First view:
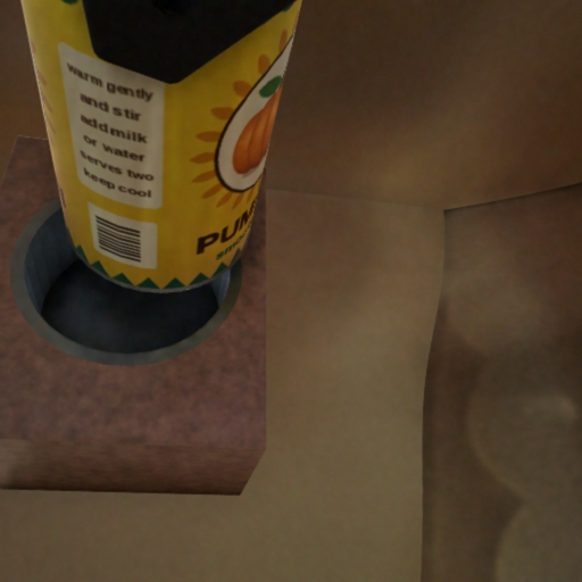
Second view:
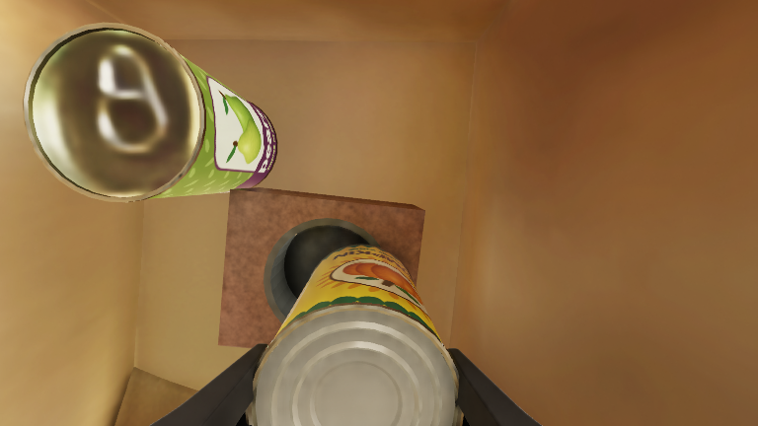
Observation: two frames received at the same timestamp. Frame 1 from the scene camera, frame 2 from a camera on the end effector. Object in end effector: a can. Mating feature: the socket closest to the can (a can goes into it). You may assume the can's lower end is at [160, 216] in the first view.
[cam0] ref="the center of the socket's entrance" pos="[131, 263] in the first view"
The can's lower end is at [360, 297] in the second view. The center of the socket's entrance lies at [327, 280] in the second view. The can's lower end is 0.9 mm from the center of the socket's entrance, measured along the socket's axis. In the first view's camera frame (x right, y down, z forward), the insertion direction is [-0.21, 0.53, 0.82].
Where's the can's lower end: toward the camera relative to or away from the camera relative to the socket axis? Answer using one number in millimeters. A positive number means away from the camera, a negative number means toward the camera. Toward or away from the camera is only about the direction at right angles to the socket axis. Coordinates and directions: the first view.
16.7
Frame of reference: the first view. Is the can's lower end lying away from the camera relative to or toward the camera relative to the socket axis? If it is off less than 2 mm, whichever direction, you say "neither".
away
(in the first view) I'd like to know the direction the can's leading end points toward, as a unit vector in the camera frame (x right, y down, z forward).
[-0.20, 0.52, 0.83]
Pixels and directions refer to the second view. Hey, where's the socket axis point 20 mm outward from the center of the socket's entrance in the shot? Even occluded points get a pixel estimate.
[322, 293]
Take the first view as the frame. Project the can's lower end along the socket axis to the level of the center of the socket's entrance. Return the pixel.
[160, 218]
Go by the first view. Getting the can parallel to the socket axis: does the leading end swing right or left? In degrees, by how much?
0 deg
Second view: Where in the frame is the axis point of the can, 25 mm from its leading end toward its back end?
[360, 316]
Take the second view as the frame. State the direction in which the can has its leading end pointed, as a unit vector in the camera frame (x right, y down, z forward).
[-0.04, -0.08, 1.00]
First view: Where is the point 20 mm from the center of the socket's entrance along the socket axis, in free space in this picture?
[129, 219]
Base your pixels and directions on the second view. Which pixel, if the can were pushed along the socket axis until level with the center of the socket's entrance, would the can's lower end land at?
[361, 296]
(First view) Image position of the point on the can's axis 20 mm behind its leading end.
[161, 170]
